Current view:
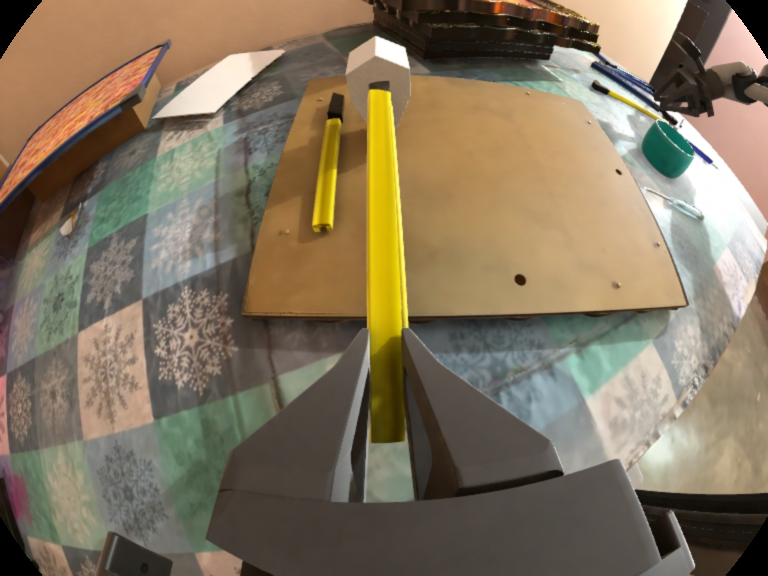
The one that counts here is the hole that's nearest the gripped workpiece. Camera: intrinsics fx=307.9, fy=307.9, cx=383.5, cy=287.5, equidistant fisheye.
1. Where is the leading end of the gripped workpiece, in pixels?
(379, 94)
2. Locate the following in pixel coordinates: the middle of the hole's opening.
(379, 86)
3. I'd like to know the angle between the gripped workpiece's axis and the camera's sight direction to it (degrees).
37 deg
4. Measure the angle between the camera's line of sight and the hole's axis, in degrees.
27 deg
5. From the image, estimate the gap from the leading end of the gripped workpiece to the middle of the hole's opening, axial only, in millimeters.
26.8 mm
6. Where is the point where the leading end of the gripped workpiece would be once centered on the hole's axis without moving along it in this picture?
(379, 105)
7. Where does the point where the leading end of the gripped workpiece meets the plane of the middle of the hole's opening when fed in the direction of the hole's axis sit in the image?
(378, 76)
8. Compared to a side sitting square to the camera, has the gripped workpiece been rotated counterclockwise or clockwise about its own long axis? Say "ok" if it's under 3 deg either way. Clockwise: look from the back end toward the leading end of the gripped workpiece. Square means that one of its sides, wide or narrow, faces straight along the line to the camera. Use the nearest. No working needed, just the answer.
clockwise
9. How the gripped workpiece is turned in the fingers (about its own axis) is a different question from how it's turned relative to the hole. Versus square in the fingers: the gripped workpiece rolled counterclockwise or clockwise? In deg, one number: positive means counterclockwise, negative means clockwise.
-11
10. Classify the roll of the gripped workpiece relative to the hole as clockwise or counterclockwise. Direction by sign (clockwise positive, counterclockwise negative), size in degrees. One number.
16
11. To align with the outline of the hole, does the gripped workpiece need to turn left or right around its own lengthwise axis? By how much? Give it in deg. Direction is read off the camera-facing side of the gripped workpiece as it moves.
left, 16 deg
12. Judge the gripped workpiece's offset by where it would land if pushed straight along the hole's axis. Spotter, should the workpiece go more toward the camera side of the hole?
No
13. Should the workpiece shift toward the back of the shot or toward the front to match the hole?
Toward the back
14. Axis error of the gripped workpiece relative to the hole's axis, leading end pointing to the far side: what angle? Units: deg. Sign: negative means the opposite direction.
-9
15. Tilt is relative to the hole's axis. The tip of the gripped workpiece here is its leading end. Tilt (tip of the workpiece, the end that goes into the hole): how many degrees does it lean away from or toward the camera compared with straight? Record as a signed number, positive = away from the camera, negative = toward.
-9°
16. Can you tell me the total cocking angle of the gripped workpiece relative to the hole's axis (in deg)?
9 deg
